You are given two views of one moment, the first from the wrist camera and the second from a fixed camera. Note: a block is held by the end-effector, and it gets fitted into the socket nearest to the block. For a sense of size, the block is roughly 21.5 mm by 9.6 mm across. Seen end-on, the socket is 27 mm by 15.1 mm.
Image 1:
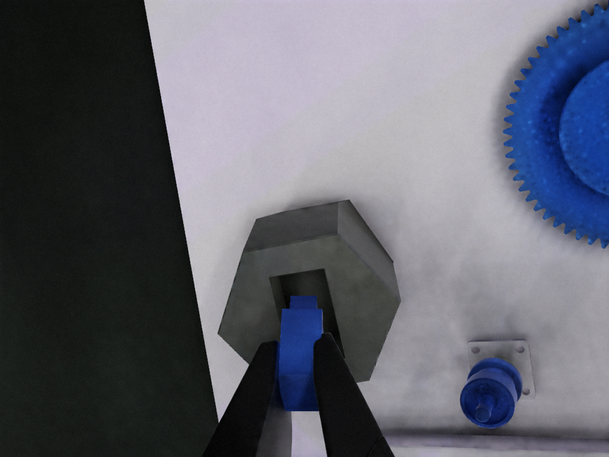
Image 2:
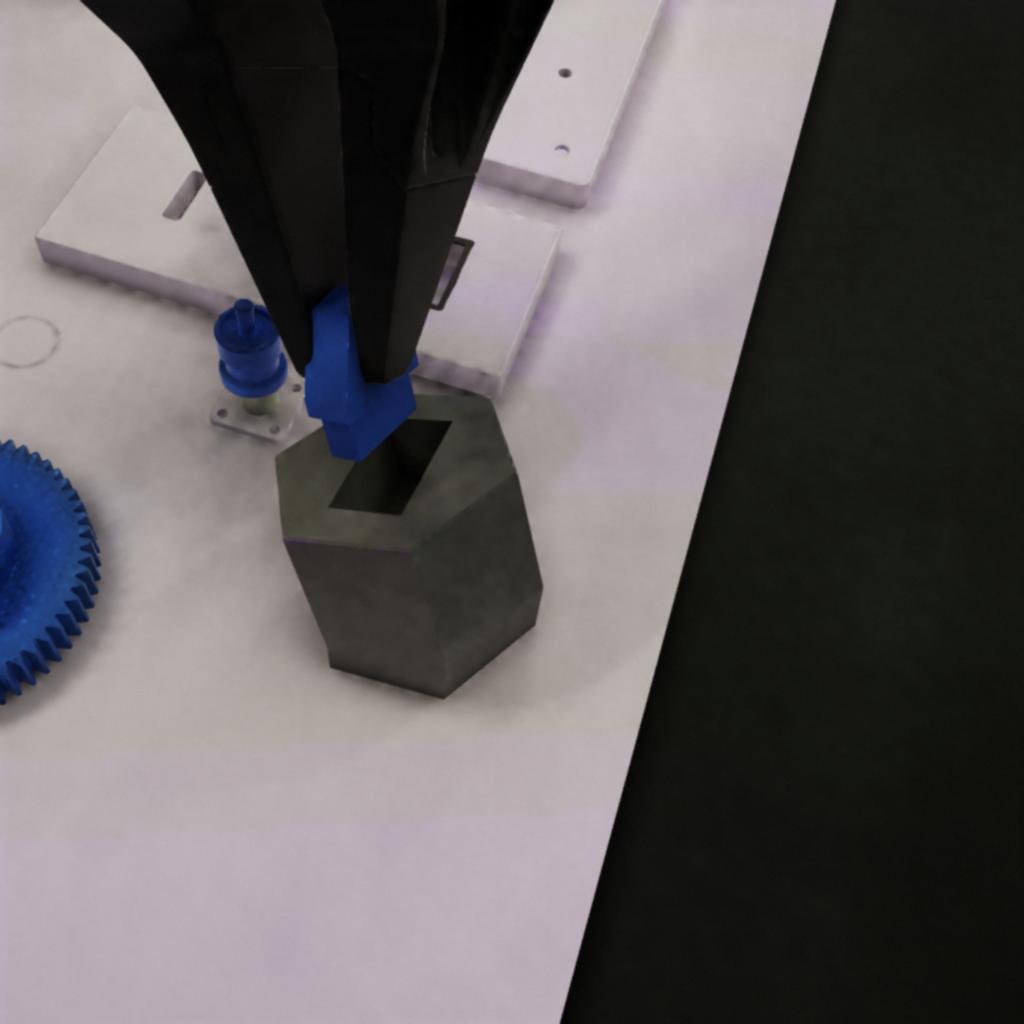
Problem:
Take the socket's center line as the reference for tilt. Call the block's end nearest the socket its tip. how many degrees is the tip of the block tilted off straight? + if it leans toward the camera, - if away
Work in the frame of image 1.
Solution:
+6°
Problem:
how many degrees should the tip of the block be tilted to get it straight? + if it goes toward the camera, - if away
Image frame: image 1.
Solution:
-6°
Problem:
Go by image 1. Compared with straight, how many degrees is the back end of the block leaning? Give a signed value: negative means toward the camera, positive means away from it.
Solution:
+6°
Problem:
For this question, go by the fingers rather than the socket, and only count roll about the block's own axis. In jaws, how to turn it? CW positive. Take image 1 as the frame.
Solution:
-9°
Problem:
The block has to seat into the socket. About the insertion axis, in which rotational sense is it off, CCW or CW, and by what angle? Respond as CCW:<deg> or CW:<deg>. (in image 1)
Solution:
CW:10
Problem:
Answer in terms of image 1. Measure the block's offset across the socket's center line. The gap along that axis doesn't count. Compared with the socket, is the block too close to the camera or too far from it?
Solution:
Too close
